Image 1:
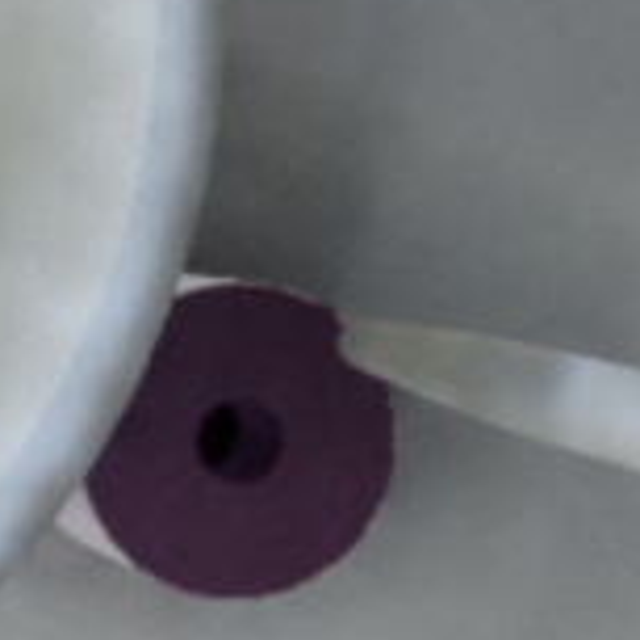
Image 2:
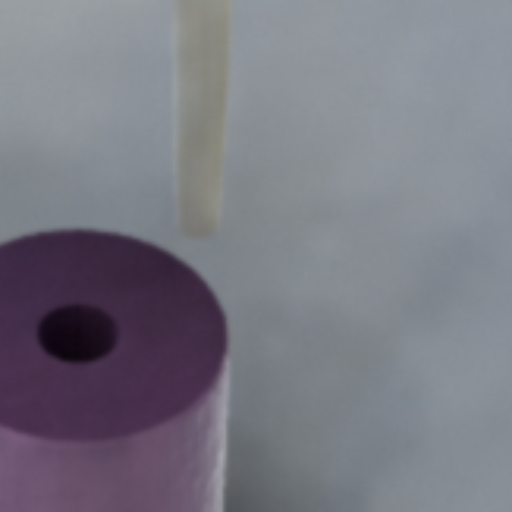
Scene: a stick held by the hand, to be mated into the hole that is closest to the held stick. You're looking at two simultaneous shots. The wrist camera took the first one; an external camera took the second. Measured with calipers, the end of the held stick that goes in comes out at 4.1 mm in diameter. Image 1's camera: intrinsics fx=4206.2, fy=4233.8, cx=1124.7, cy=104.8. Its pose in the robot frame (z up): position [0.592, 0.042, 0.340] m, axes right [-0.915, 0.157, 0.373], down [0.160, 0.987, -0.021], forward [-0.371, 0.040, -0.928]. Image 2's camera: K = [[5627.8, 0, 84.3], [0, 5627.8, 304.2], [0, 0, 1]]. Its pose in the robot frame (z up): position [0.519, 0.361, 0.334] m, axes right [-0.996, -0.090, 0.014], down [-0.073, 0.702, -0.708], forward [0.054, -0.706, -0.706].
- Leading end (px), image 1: [359, 342]
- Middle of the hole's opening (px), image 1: [240, 441]
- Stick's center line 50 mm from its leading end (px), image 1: [525, 388]
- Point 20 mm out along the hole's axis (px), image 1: [293, 457]
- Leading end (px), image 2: [197, 226]
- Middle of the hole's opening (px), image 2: [77, 333]
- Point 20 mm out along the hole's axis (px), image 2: [81, 136]
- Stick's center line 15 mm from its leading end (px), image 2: [200, 80]
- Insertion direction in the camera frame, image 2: [-0.01, 0.71, 0.71]
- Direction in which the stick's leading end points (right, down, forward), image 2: [0.00, 0.69, 0.72]
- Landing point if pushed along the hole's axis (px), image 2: [195, 287]
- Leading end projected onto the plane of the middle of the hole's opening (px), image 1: [341, 339]
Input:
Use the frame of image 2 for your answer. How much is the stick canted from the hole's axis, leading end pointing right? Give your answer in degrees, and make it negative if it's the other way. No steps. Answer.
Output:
+1
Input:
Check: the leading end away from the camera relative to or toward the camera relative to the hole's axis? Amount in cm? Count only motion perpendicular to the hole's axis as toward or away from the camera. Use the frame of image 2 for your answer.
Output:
Away, 0.52 cm
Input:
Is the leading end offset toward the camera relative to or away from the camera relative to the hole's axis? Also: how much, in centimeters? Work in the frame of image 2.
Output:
Away, 0.52 cm
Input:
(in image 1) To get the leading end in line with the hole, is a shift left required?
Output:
Yes
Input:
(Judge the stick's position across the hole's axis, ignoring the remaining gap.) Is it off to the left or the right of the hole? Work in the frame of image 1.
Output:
right
